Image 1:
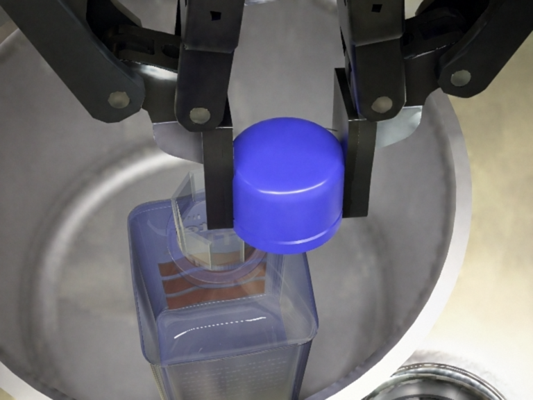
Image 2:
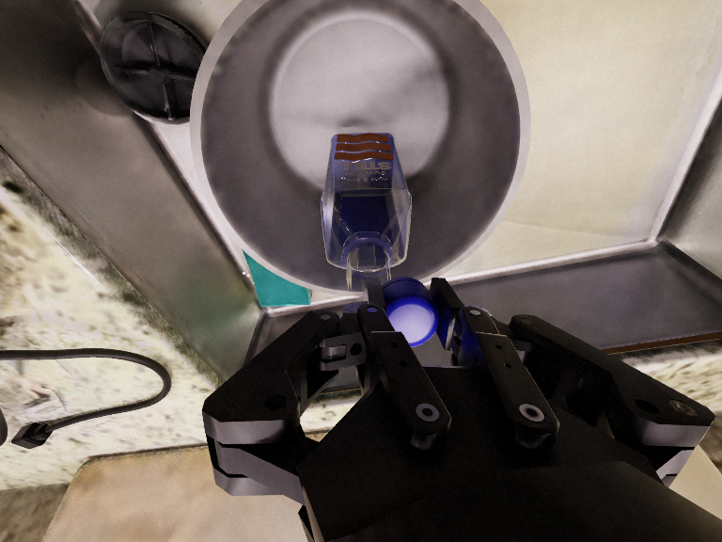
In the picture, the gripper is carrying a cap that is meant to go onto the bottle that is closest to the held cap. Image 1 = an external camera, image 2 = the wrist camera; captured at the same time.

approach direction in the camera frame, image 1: [-0.02, 0.43, 0.90]
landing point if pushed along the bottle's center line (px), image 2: [400, 293]

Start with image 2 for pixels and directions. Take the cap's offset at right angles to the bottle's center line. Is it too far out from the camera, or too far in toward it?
Too far out from the camera, 11 mm.
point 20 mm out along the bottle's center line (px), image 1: [214, 171]
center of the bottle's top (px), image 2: [369, 282]

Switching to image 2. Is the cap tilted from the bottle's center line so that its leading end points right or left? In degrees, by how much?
3 deg left
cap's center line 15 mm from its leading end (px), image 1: [285, 171]
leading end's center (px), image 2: [402, 302]
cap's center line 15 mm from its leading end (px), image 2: [406, 316]
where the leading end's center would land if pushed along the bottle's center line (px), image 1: [284, 222]

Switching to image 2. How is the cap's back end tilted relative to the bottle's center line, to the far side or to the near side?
near side
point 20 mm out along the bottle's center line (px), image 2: [370, 308]
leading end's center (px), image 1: [285, 210]
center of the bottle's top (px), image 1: [216, 203]
